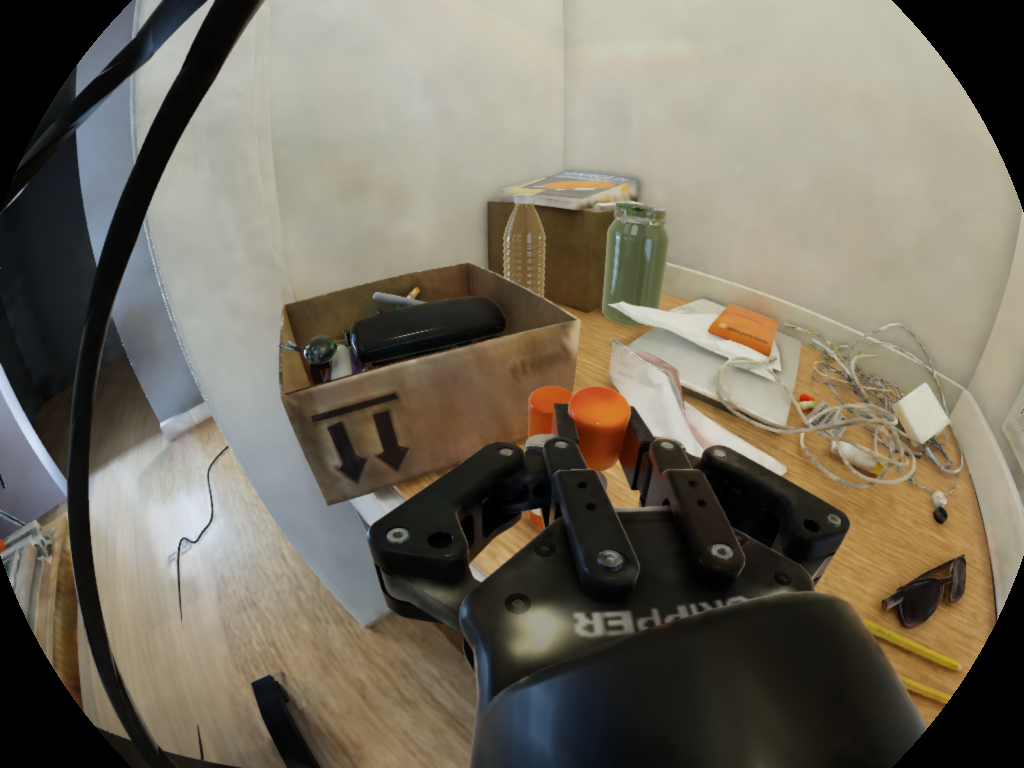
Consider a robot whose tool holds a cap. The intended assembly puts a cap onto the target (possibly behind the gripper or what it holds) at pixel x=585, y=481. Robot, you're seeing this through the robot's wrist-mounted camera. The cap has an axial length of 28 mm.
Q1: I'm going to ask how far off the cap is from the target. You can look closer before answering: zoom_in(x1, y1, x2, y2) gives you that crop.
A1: zoom_in(490, 300, 680, 490)
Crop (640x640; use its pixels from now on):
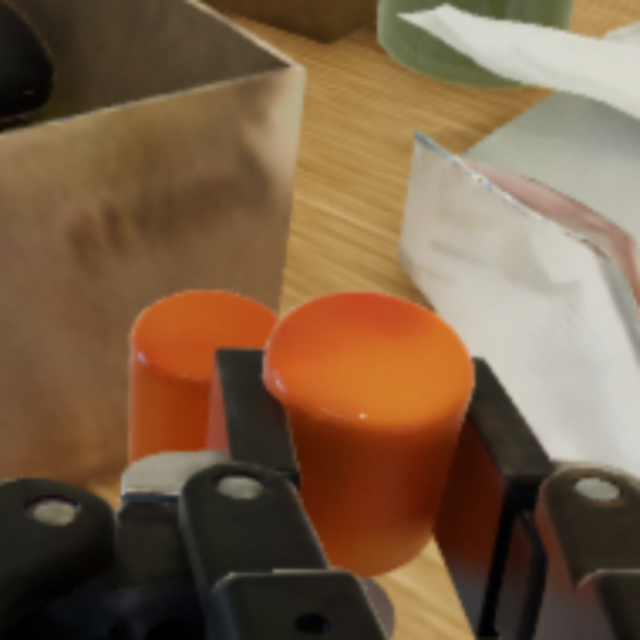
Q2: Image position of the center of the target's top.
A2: (322, 612)
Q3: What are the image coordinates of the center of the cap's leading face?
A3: (341, 505)
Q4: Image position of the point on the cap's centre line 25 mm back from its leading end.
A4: (370, 368)
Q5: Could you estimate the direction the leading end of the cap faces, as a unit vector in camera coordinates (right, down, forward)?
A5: [0.00, 0.79, 0.62]
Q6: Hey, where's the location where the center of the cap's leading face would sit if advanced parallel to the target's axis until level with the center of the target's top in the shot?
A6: (326, 588)
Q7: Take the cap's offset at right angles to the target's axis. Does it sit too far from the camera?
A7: Yes.
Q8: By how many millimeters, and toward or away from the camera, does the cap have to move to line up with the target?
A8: 4.7 mm toward the camera.
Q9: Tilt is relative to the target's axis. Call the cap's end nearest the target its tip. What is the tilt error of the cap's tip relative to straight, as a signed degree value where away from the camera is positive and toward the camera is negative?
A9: +4.2°
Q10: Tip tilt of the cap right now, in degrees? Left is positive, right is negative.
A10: +1.8°
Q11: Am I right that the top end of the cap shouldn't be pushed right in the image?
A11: Yes
